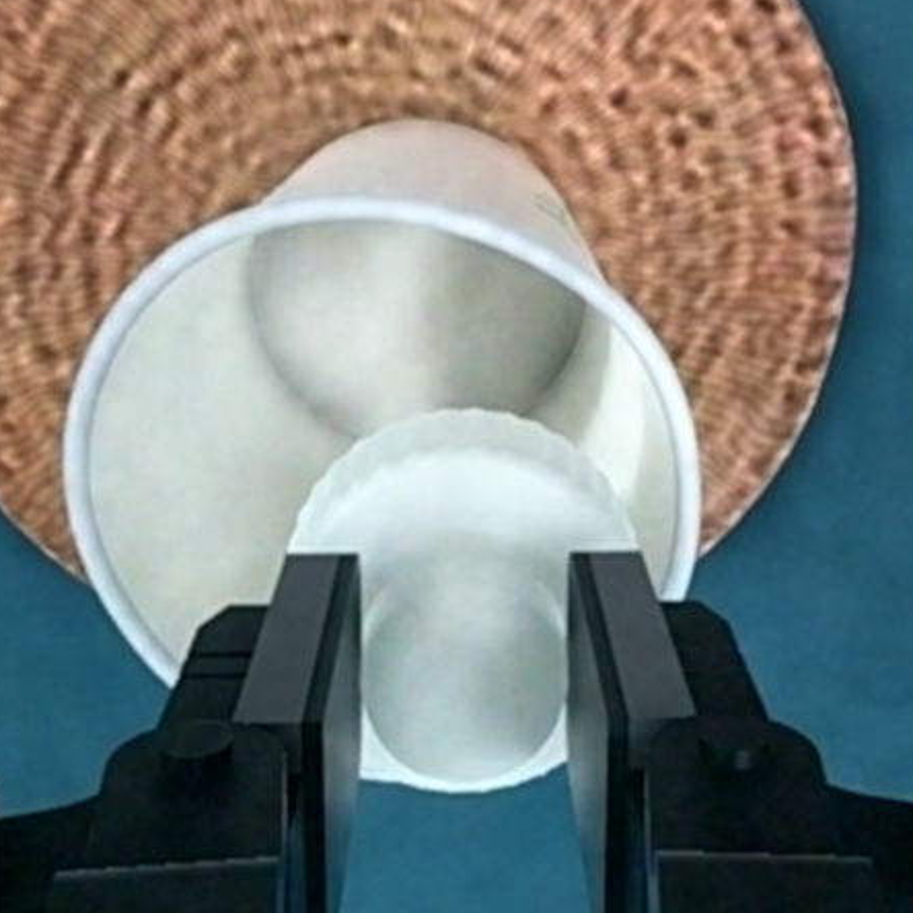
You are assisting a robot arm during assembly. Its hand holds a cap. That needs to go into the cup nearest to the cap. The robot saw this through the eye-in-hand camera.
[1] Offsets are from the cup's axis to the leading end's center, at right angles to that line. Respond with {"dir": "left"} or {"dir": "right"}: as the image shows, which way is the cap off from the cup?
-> {"dir": "right"}

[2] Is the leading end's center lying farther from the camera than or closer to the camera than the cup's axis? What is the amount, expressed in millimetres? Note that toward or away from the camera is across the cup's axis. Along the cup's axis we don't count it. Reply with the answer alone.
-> Farther, 3.7 mm

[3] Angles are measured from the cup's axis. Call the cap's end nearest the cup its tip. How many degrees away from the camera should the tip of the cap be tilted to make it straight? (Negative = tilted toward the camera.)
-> -6.5°

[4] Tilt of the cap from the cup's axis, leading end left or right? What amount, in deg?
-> Left, 0.3°

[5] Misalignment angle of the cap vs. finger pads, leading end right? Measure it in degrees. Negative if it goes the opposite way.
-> 0.0

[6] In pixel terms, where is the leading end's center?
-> (463, 577)

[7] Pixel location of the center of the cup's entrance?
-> (381, 506)

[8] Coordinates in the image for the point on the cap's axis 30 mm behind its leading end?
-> (464, 699)

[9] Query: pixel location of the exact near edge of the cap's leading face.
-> (478, 407)

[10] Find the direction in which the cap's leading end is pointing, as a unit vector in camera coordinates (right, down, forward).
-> [-0.05, -0.18, 0.98]

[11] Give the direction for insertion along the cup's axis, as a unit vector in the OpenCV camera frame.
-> [-0.04, -0.29, 0.96]

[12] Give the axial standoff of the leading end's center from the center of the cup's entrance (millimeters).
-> 8.5 mm

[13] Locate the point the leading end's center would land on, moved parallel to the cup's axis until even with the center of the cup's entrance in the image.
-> (464, 542)

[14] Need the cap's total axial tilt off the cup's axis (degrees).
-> 6.5°
